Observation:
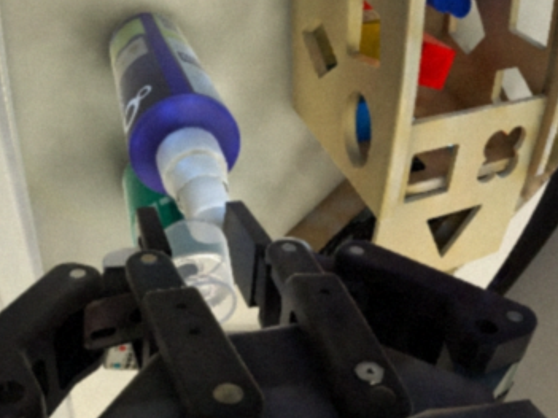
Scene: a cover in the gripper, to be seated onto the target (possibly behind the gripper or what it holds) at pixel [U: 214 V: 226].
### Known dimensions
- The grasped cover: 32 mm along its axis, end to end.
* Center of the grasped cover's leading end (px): (190, 250)
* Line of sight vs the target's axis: 42.9°
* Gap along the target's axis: 6.2 mm
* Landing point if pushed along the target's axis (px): (187, 238)
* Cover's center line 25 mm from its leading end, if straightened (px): (205, 303)
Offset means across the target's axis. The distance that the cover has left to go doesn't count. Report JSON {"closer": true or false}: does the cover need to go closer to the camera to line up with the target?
{"closer": true}
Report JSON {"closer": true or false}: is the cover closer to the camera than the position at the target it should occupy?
{"closer": false}
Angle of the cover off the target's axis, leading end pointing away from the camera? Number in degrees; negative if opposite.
10.7
